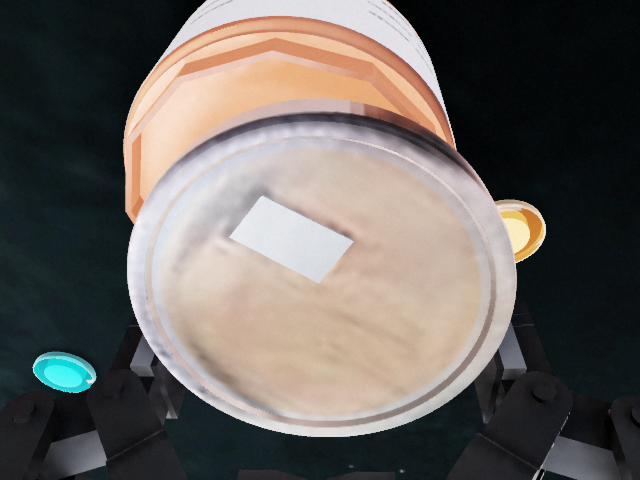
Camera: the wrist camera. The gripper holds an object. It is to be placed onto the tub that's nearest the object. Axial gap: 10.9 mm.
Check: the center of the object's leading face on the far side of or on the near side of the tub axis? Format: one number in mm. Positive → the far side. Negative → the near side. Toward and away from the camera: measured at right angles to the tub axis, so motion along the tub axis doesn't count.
+10.1

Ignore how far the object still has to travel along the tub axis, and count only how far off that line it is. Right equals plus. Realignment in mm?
-10.0 mm

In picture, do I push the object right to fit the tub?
No

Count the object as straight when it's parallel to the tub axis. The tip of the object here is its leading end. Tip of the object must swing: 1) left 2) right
1

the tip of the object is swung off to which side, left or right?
right

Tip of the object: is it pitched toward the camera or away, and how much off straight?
Away, 11°

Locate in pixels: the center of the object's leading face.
(320, 278)

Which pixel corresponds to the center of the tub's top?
(285, 212)

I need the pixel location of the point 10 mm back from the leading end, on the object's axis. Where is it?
(318, 302)

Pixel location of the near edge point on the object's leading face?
(345, 99)

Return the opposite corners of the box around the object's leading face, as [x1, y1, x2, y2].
[142, 97, 504, 408]

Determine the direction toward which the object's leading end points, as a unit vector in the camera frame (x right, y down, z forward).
[0.05, -0.48, 0.87]

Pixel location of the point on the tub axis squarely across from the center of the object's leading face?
(281, 242)

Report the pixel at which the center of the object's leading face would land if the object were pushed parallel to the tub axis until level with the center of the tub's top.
(322, 248)
